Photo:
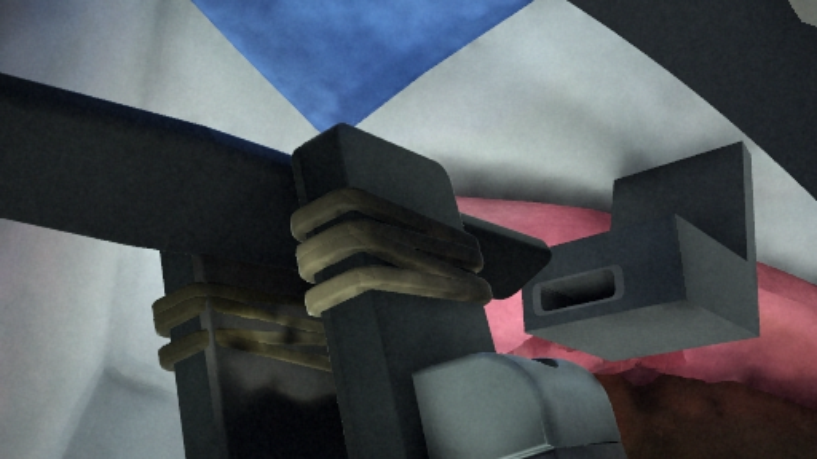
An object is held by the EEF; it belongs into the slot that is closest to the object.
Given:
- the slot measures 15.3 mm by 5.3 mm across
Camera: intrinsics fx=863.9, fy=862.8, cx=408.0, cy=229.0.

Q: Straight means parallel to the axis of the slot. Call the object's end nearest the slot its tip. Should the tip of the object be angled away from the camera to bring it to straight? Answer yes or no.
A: no
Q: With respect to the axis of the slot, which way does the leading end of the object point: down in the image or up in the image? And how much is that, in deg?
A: 5° up
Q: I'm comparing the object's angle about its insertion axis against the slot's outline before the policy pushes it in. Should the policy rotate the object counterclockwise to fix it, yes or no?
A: No.
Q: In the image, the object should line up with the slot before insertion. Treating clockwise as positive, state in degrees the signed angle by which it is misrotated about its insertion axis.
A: -29°
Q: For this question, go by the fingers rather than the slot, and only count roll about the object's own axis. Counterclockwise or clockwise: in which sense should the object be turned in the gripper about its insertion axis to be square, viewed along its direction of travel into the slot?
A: Clockwise
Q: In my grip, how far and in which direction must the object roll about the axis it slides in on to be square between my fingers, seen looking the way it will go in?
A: 19° clockwise
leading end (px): [529, 271]
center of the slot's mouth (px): [576, 290]
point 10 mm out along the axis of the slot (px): [548, 278]
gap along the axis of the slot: 15 mm
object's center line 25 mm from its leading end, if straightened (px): [439, 233]
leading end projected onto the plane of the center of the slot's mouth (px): [574, 290]
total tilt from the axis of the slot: 7°
